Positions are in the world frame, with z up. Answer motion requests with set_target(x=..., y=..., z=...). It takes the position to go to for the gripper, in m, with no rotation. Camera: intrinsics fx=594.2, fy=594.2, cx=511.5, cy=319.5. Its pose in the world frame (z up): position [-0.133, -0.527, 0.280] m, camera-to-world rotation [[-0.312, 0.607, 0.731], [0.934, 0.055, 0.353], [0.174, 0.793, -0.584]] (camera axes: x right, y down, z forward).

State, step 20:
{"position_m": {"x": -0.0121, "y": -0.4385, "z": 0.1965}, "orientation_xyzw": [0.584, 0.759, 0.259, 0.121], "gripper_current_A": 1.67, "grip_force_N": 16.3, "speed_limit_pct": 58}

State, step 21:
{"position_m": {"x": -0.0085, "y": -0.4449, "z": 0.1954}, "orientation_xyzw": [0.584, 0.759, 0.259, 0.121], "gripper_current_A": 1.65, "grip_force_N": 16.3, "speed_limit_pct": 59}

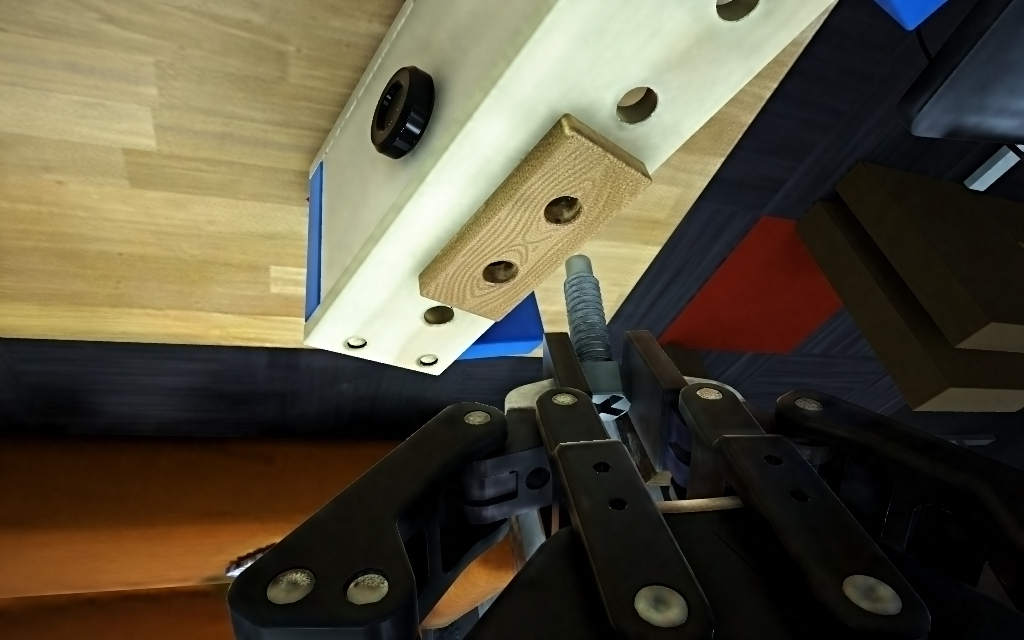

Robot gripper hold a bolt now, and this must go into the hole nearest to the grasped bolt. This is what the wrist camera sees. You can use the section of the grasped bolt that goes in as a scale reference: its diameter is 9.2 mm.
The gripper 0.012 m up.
set_target(x=-0.0085, y=-0.4449, z=0.2074)

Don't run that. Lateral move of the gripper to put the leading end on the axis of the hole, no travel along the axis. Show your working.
Now at {"x": -0.0085, "y": -0.4449, "z": 0.1954}
Move by {"x": 0.0013, "y": 0.0015, "z": 0.0000}
x: -0.0085 + 0.0013 = -0.0072
y: -0.4449 + 0.0015 = -0.4434
z: 0.1954 + 0.0000 = 0.1954
Answer: set_target(x=-0.0072, y=-0.4434, z=0.1954)

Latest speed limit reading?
59%

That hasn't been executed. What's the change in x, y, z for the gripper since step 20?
{"x": 0.0036, "y": -0.0064, "z": -0.0011}
